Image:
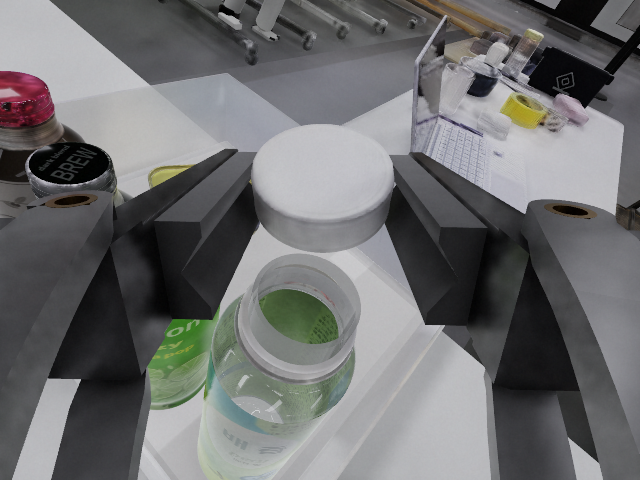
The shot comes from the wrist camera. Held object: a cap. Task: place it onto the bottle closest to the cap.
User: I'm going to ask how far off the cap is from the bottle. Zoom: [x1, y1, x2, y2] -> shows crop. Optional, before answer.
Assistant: [180, 140, 460, 420]
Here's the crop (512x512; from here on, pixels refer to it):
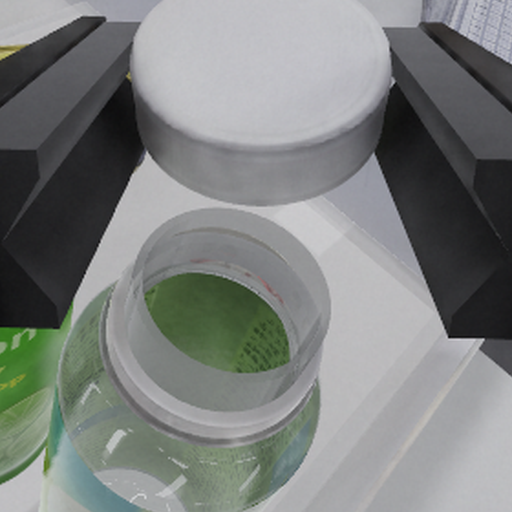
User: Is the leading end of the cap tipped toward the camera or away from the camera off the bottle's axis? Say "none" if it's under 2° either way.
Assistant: away
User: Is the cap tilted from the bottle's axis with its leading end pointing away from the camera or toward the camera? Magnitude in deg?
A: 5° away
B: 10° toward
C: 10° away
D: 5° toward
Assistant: C
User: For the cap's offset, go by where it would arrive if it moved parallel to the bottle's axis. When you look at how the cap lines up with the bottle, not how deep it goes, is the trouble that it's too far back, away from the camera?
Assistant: Yes
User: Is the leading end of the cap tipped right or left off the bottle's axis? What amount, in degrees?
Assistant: 12° right
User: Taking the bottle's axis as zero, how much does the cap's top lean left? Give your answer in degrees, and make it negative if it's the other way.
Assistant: 12
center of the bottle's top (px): [235, 286]
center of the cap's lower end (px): [259, 106]
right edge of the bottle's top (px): [330, 324]
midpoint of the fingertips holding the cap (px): [261, 77]
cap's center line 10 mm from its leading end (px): [261, 61]
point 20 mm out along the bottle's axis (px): [267, 213]
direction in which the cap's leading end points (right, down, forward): [-0.01, 0.60, 0.80]
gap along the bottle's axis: 23.2 mm
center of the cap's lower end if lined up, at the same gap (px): [273, 199]
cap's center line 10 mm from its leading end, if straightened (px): [277, 58]
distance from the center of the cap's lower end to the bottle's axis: 20.2 mm
